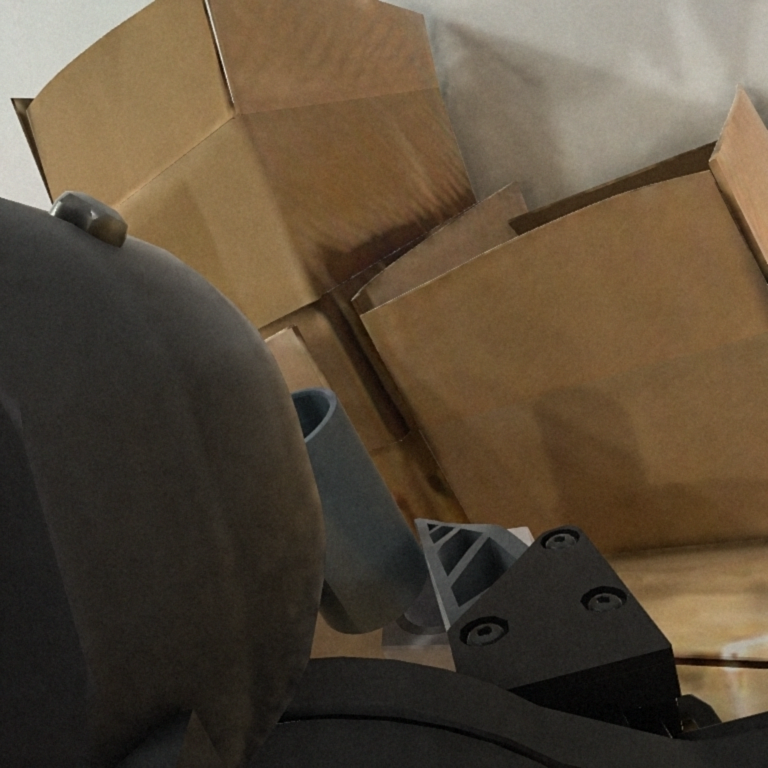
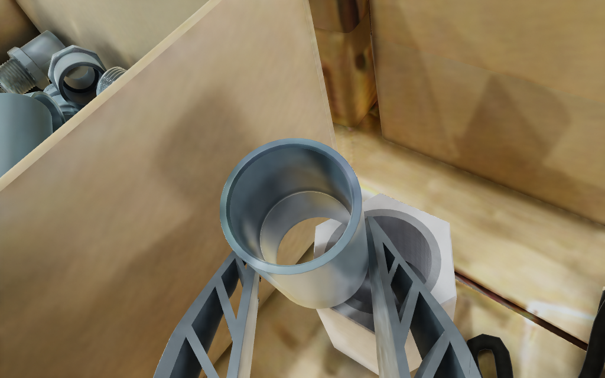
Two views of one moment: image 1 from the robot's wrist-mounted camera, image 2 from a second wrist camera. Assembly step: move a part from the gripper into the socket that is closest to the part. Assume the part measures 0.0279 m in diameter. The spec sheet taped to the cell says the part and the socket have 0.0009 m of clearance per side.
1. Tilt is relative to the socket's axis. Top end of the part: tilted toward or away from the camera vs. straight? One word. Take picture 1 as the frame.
toward
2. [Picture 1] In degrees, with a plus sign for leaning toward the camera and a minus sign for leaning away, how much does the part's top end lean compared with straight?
+14°
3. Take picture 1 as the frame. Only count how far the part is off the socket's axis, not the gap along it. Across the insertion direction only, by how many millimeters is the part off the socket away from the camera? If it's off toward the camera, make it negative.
-1.1 mm
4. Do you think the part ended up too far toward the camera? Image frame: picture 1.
Yes
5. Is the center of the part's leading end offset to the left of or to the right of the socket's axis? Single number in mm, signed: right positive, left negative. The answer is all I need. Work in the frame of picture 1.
-17.5
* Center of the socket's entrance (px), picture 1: x=457, y=583
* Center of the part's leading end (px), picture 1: x=373, y=584
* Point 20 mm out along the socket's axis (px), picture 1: x=419, y=516
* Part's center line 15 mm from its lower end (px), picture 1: x=346, y=540
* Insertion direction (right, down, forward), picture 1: [0.47, 0.86, 0.19]
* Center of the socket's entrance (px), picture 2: x=380, y=258
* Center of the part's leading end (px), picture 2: x=319, y=258
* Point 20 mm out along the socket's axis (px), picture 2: x=375, y=225
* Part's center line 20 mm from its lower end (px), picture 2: x=309, y=240
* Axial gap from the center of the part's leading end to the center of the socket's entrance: 11.6 mm
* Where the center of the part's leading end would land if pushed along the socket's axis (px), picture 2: x=325, y=275
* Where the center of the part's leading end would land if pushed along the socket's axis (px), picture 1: x=396, y=623
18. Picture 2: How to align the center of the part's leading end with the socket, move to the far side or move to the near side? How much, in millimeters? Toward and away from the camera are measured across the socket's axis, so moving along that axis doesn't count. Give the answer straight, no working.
1.2 mm to the far side
